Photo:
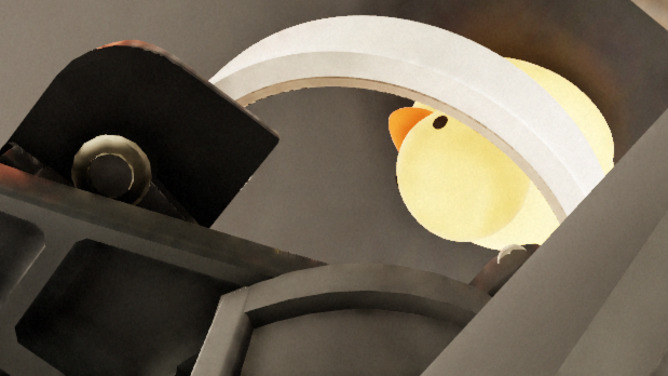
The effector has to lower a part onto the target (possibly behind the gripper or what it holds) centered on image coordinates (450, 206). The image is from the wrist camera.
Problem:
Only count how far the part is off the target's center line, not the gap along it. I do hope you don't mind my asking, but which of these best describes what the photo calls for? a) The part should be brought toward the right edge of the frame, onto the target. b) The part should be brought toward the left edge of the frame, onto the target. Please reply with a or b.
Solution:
a
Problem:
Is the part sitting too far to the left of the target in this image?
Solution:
Yes
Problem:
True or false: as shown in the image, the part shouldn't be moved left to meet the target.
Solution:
True
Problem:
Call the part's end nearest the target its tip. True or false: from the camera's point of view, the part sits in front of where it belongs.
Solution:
False
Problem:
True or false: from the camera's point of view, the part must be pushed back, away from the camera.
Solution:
False
